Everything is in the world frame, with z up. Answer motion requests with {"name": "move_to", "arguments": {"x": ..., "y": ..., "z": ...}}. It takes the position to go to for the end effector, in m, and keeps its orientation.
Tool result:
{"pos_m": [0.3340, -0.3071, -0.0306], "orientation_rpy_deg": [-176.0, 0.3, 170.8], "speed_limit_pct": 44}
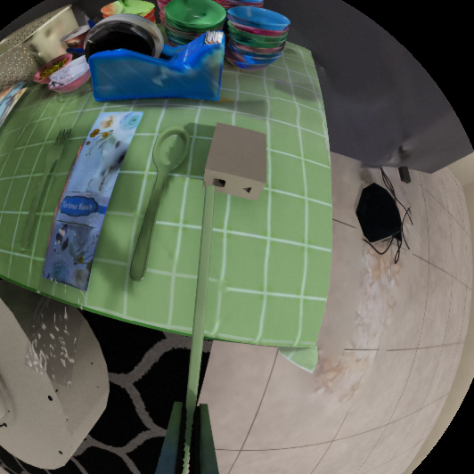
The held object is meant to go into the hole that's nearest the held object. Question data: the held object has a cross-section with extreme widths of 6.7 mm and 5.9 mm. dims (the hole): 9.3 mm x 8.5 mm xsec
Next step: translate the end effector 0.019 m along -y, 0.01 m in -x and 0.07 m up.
{"name": "move_to", "arguments": {"x": 0.3240, "y": -0.3261, "z": 0.0394}}
